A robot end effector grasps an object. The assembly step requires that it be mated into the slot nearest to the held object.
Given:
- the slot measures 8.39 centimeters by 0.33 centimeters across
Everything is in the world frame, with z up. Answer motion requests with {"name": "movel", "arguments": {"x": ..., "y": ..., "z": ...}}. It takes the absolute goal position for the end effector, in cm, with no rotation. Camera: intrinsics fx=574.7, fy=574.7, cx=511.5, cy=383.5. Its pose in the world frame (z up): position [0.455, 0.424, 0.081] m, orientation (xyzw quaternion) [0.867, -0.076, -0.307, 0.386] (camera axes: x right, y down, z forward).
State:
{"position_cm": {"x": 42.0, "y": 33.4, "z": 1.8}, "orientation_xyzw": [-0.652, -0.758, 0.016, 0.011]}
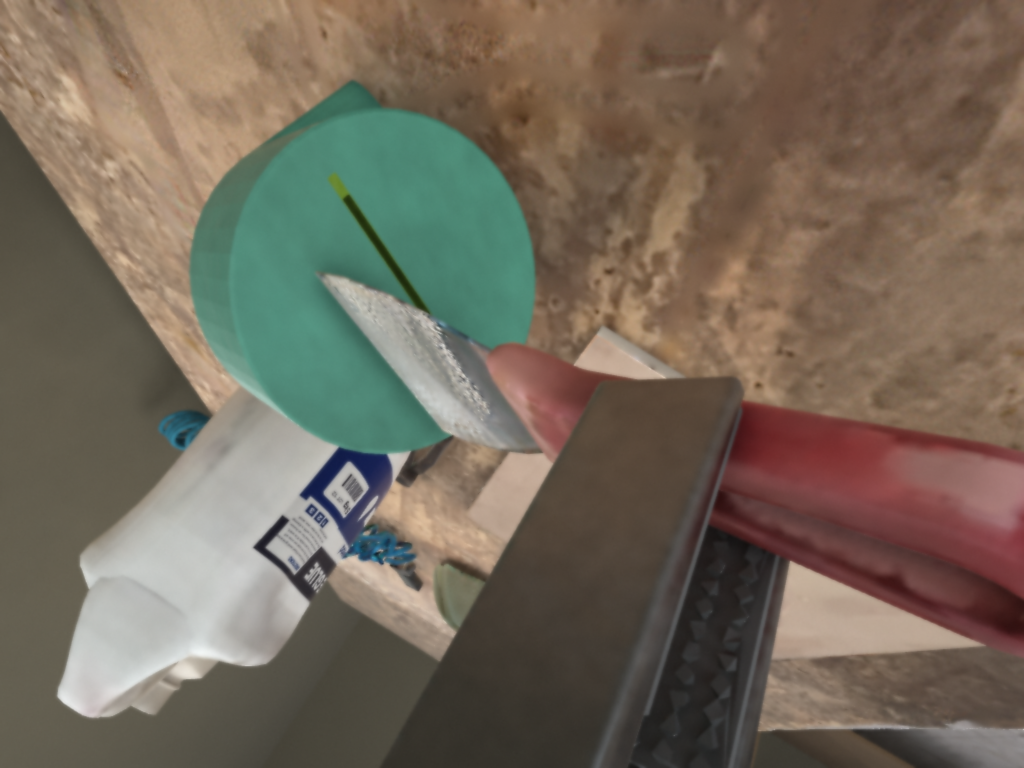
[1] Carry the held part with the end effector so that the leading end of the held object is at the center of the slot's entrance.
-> {"name": "movel", "arguments": {"x": 42.1, "y": 34.6, "z": -0.8}}
